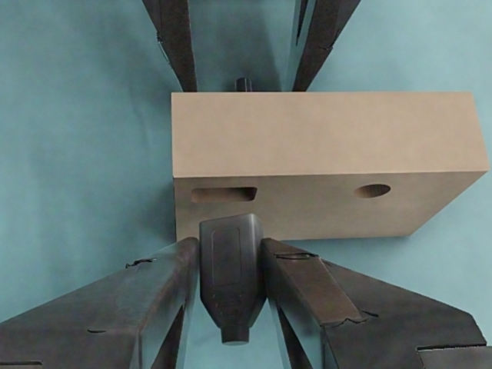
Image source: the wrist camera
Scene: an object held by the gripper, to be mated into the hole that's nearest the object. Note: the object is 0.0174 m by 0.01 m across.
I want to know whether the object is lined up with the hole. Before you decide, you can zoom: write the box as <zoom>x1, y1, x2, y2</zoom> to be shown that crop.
<zoom>80, 139, 310, 369</zoom>
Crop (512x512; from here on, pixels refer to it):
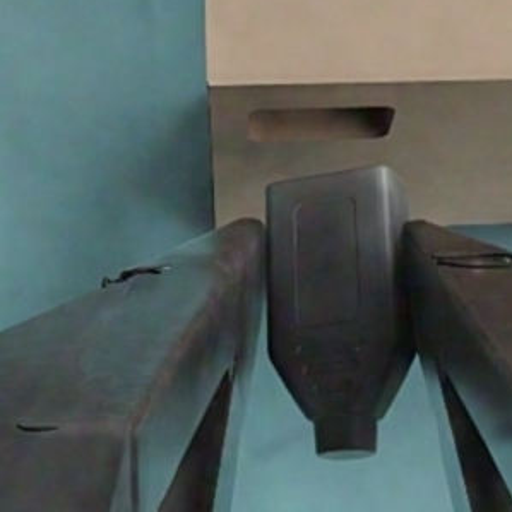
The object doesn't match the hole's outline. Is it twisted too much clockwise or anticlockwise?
anticlockwise
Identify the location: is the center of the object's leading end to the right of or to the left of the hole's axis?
right
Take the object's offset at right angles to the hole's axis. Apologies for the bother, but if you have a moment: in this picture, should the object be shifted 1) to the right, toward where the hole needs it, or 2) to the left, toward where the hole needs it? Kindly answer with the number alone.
2
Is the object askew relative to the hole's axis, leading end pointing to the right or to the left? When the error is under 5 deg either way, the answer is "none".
none
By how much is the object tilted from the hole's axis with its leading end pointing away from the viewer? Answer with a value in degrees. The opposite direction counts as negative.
3
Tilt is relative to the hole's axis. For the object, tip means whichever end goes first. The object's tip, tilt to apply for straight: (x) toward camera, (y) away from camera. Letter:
x
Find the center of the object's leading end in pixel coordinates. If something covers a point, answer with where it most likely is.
(336, 182)
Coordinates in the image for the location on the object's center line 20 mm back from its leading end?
(342, 332)
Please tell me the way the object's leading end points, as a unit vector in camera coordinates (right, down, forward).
[-0.05, -0.91, 0.42]
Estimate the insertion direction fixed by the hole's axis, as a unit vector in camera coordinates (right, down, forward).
[-0.06, -0.92, 0.38]
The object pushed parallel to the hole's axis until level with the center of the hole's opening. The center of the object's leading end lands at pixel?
(333, 125)
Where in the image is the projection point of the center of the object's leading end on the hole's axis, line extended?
(323, 182)
